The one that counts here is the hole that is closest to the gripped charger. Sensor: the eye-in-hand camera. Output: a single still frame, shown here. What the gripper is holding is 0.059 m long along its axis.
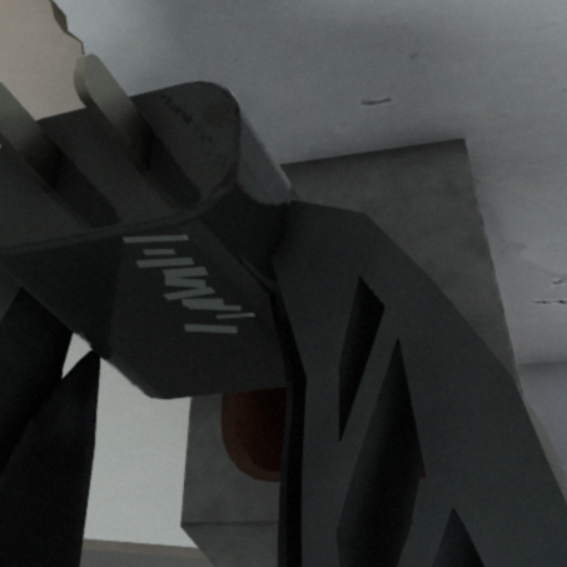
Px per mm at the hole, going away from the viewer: 6.0
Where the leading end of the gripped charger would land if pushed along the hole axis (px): [294, 424]
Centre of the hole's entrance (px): [344, 395]
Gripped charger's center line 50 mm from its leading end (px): [70, 127]
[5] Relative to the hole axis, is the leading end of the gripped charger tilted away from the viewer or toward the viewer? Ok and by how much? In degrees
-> Away, 1 degree
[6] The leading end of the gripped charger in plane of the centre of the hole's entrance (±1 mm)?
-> No
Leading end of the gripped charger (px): [237, 324]
